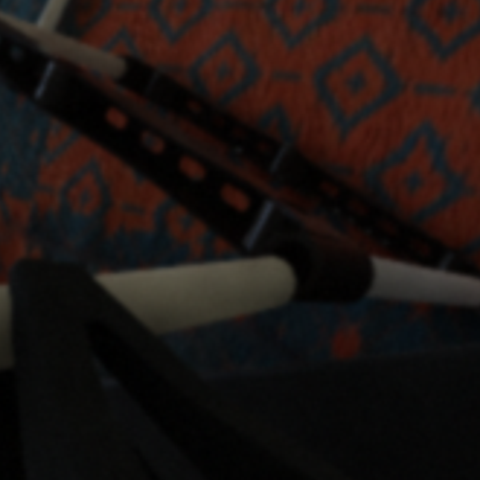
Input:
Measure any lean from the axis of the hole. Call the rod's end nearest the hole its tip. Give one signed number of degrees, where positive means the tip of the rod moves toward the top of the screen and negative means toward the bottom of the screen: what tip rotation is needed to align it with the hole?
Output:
-7
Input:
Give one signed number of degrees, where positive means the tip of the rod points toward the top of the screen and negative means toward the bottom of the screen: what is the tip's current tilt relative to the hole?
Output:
7
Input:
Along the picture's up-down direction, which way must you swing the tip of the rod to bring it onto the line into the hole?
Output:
Downward
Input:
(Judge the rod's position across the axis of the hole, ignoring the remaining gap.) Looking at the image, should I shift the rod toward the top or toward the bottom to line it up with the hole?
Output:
Shift it toward the top of the image.
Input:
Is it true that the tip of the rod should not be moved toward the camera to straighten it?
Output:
No
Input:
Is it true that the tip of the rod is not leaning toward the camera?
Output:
Yes
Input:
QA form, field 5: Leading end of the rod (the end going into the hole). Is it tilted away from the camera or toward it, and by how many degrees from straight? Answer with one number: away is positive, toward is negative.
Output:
6°
